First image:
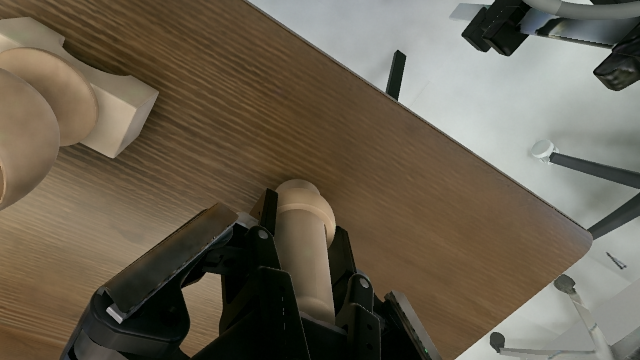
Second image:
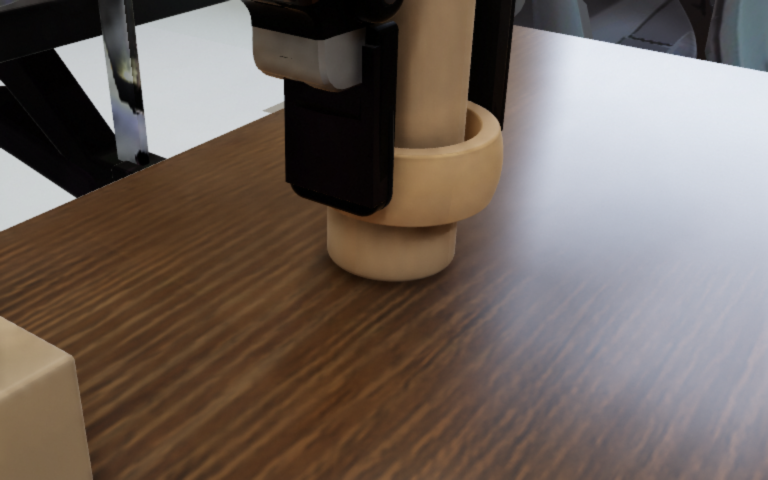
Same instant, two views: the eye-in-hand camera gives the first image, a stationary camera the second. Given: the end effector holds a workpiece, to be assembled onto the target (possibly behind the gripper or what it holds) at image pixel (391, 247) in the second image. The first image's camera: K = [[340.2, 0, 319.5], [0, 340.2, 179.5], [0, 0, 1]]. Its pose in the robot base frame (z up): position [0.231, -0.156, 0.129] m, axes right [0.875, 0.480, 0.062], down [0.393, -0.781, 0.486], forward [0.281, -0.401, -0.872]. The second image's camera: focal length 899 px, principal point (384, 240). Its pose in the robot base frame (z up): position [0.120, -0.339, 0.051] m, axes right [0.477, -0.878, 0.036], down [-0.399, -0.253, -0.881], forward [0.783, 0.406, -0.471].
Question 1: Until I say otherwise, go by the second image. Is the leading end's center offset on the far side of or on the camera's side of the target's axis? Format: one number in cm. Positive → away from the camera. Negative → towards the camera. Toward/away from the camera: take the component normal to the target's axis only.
0.01
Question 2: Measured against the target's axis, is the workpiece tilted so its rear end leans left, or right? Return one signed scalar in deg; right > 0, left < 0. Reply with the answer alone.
1
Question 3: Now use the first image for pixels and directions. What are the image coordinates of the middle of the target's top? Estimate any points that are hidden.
(297, 200)
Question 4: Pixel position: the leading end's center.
(297, 217)
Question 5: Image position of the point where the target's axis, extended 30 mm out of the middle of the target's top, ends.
(297, 230)
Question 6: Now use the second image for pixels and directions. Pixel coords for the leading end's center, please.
(402, 186)
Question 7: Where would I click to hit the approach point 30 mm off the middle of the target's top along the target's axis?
(396, 124)
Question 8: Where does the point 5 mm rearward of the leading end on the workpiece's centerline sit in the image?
(403, 165)
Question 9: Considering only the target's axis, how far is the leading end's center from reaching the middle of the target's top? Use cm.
1.55 cm
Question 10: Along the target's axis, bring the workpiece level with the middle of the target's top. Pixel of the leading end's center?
(399, 247)
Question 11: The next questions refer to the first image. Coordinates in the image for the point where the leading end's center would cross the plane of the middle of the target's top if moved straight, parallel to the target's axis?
(297, 202)
